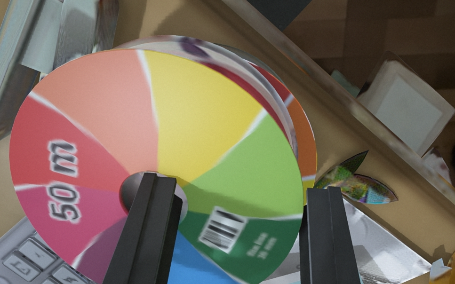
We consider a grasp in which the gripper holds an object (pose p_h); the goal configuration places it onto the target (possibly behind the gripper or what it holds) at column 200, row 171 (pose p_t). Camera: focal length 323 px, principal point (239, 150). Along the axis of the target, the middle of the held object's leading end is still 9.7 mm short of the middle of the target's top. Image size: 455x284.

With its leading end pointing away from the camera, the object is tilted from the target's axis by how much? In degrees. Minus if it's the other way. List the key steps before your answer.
Leading end at (180, 157)
10 mm back along its center line: (174, 167)
If it were straight, that would be at (177, 166)
The difference has a component of 1.5 px away from the camera
At about 1.84 px/mm, that's 1.5 / 1.84 = 0.8 mm
Its back end leans asin(0.8 / 10) = 5° that way, so its leading end points toward the camera
Final answer: -5
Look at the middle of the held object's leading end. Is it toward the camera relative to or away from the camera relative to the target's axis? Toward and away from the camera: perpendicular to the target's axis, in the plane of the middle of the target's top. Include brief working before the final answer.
Leading end at (180, 157), target at (200, 171)
Gap along the axis ≈ 9.7 mm
Pushed straight on, it lands at (182, 150)
Its miss has a component of 16.2 px toward the camera
Scale that way ≈ 1.65 px/mm
Offset = 16.2 / 1.65 = 9.8 mm
Final answer: toward
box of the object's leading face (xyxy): [67, 35, 297, 246]
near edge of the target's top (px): (233, 54)
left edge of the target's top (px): (80, 141)
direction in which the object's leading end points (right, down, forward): [0.10, -0.43, 0.90]
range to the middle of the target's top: 18.1 cm
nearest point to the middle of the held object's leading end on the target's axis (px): (198, 179)
